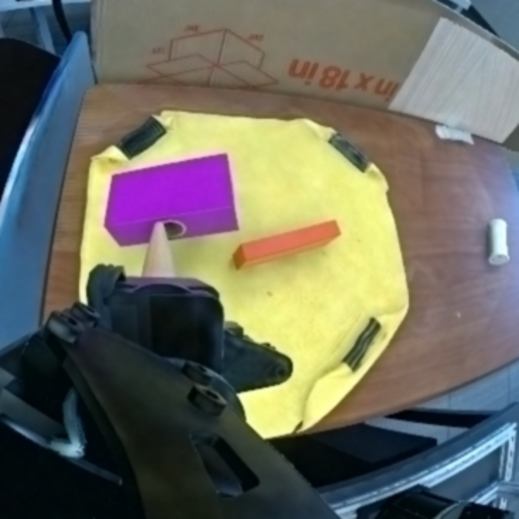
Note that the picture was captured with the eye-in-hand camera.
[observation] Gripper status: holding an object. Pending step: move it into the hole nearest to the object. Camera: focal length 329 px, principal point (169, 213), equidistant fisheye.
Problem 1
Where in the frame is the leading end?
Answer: (159, 221)
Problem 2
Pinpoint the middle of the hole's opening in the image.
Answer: (170, 229)
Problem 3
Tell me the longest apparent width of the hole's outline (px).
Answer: 25 px
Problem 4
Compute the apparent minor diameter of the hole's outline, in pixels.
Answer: 14 px
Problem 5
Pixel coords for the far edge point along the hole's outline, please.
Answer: (170, 236)
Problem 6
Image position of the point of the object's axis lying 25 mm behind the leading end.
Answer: (157, 265)
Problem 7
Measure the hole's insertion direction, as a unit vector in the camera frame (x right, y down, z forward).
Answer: [0.01, -0.81, 0.59]
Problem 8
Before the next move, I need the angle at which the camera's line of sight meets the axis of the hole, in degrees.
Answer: 56°
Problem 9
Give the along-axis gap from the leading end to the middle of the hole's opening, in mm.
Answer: 0.2 mm
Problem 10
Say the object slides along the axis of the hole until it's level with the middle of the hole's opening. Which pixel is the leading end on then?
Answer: (159, 221)
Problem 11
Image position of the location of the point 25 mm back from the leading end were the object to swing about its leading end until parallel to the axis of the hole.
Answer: (157, 260)
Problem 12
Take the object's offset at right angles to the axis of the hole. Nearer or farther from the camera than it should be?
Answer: nearer
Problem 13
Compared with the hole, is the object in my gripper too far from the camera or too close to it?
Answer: It's too close to the camera.
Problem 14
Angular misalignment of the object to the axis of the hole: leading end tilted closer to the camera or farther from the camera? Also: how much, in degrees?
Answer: closer, 18°
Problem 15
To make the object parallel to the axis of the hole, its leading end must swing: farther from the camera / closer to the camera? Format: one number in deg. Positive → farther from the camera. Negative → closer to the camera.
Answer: 18
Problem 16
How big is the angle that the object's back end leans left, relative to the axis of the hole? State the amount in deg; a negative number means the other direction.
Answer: 0
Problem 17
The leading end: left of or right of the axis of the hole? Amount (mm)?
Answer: left, 6.7 mm
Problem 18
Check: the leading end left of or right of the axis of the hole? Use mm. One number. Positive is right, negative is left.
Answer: -6.7
